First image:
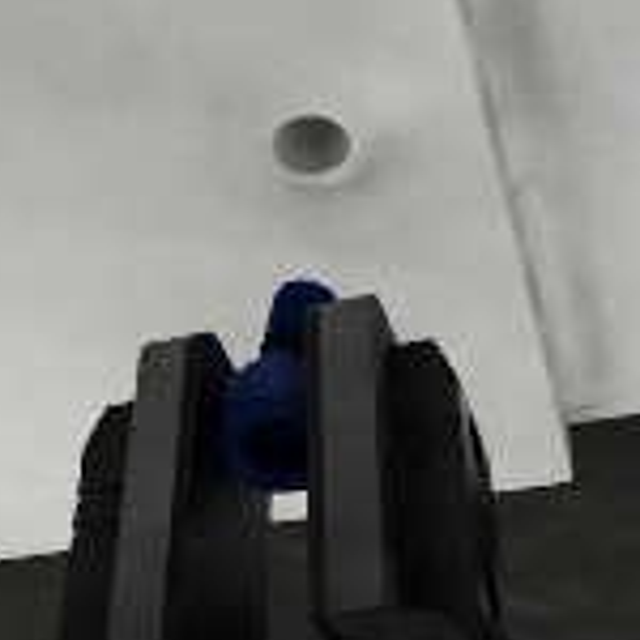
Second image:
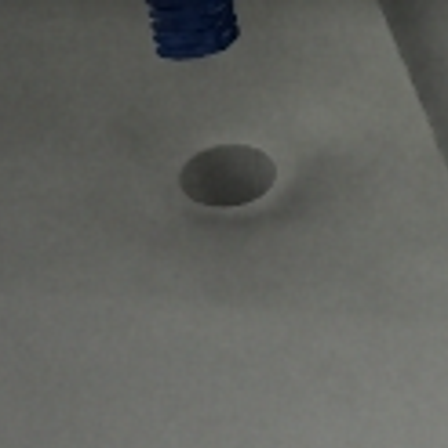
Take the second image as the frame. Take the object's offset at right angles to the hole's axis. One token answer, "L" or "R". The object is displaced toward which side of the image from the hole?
L
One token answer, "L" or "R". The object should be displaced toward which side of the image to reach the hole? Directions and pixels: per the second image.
R
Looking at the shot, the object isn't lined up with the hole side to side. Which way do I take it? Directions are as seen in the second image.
Right
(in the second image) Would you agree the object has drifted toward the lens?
Yes
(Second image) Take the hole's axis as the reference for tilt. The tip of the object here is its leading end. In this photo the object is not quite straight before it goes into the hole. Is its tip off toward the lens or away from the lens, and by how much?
Toward the lens, 17.8°
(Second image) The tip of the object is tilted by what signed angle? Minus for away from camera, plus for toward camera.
+17.8°
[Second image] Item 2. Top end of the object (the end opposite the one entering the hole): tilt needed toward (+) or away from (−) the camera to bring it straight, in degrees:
17.8°
